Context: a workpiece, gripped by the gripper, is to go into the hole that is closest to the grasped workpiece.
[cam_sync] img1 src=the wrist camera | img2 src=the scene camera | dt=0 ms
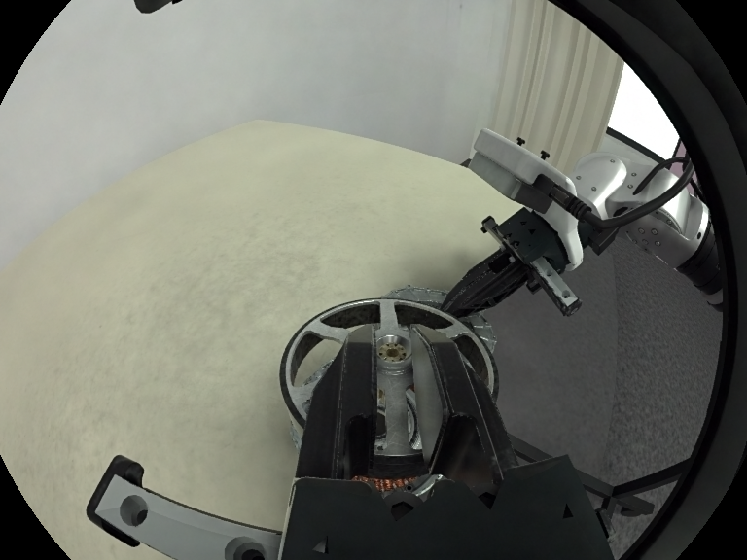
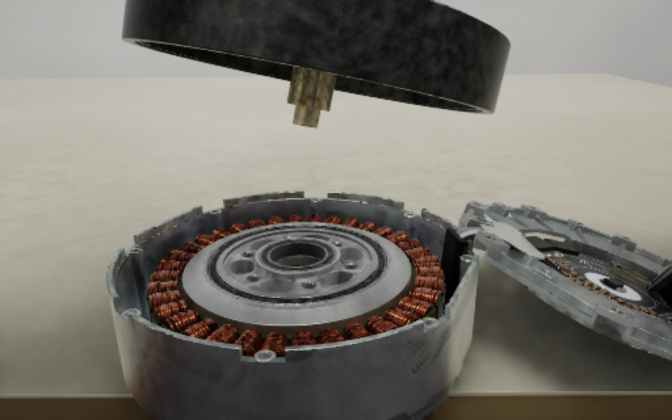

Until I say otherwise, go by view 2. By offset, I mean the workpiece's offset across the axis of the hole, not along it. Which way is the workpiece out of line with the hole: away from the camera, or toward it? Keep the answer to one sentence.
It is out of line toward the camera.

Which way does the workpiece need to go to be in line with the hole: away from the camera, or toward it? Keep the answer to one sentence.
It needs to go away from the camera.

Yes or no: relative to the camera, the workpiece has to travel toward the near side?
No

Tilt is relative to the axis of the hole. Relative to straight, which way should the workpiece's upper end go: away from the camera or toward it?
Its upper end should go toward the camera.

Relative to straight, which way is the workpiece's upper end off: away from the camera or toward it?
Its upper end is off away from the camera.

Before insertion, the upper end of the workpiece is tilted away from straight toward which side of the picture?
Right

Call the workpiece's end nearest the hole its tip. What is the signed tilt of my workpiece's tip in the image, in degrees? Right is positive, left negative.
-12°

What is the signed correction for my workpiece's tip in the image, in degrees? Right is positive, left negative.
12°

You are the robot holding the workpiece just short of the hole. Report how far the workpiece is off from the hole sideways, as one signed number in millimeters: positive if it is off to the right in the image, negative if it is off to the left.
+2.9 mm
